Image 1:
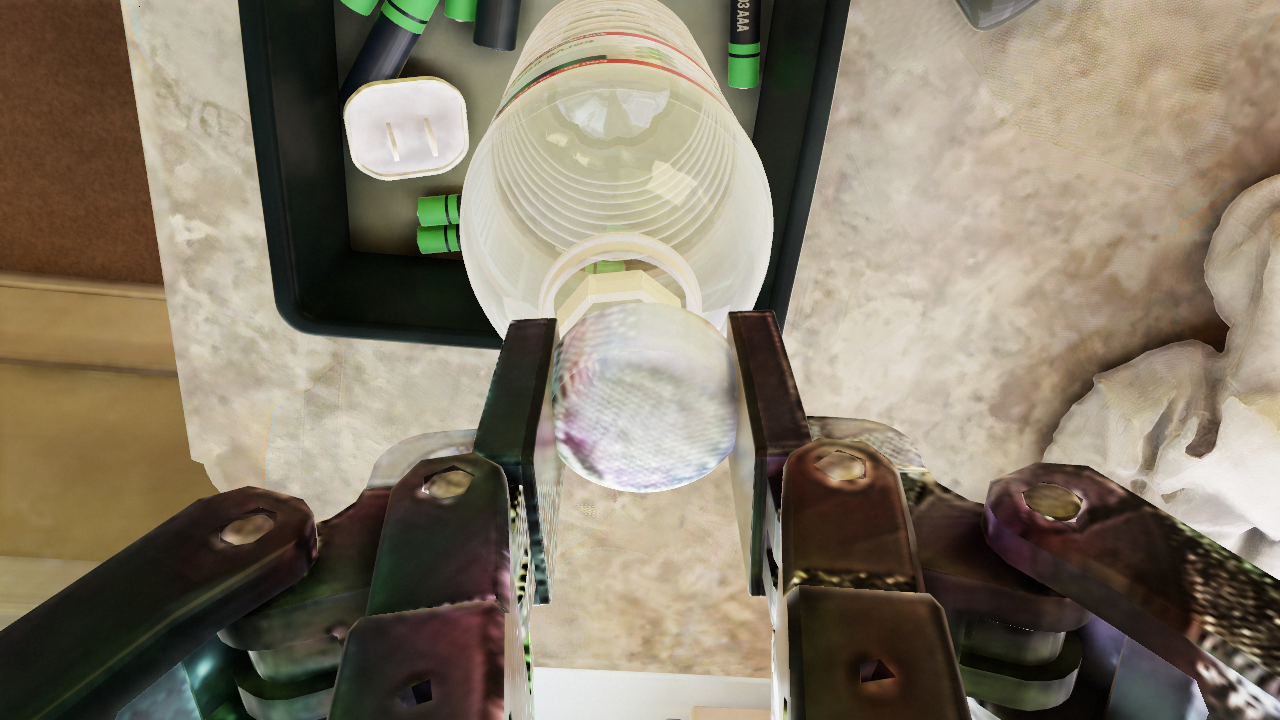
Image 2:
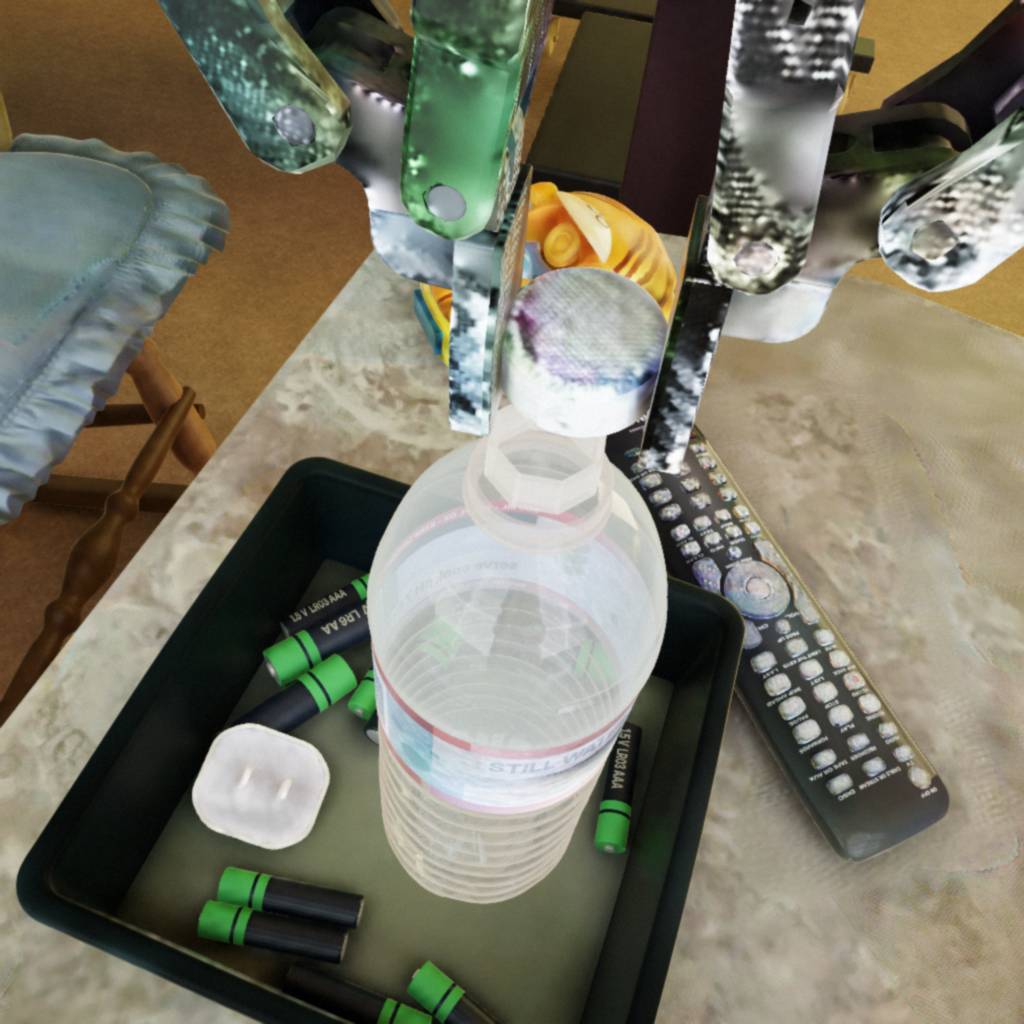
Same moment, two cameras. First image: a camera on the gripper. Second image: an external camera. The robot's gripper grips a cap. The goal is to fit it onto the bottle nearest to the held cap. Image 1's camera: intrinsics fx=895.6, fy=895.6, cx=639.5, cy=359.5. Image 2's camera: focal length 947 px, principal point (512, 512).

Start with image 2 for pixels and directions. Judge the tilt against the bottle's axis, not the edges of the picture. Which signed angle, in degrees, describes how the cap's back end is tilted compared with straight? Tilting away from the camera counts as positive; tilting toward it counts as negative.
-10°
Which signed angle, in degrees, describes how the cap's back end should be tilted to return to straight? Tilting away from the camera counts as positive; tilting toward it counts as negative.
+10°
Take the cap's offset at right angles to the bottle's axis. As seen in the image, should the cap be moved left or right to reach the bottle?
Left
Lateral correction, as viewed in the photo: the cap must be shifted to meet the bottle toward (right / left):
Left
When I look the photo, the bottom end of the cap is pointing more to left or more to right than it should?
right
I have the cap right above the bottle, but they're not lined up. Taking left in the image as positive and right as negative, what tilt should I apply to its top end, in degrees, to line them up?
-2°
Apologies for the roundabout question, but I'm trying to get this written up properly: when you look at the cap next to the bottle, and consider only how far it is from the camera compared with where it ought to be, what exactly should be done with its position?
Move it closer to the camera
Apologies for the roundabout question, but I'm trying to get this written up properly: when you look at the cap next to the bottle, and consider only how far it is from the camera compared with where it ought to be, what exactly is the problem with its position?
It's too far from the camera
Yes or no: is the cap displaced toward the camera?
No
